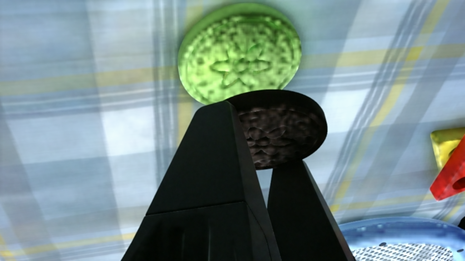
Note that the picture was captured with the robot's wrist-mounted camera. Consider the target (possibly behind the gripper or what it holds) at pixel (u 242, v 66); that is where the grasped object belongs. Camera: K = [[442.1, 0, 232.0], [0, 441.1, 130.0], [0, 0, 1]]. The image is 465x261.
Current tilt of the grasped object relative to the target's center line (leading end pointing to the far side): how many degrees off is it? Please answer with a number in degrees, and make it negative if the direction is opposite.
-11

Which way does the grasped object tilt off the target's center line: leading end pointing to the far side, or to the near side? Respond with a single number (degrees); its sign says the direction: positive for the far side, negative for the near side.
-11

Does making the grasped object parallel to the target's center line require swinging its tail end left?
no

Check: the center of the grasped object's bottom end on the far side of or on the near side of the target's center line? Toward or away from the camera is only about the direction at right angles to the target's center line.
far side
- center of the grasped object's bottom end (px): (261, 126)
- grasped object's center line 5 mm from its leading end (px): (264, 139)
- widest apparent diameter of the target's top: 125 px
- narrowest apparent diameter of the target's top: 94 px
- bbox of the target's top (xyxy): [179, 12, 301, 110]
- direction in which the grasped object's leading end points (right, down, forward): [-0.12, -0.86, 0.49]
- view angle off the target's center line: 41°
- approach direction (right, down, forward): [-0.20, -0.73, 0.66]
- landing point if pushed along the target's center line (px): (244, 74)
